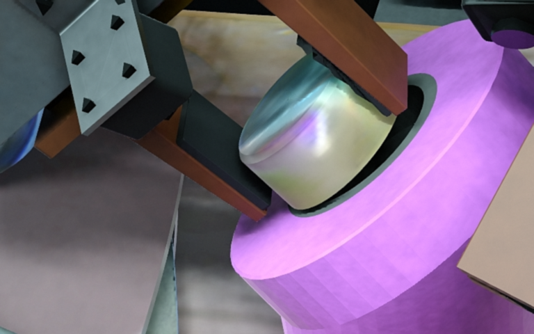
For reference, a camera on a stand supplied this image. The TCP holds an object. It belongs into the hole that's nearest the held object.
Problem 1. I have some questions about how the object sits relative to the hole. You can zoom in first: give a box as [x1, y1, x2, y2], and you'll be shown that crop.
[200, 10, 470, 280]
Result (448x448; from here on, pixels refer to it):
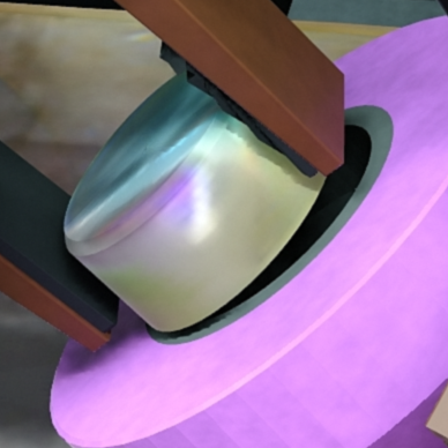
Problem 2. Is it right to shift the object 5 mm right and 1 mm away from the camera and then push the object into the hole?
No. Tilt the object's rear end 4° right, pivoting on its leading end. Then make that move, and guide it straight in.
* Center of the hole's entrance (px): (266, 222)
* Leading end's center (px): (237, 228)
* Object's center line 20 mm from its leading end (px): (158, 157)
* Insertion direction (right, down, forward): [0.67, 0.68, 0.30]
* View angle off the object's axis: 71°
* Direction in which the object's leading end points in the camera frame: [0.71, 0.63, 0.31]
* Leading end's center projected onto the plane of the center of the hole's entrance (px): (250, 241)
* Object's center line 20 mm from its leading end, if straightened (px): (164, 151)
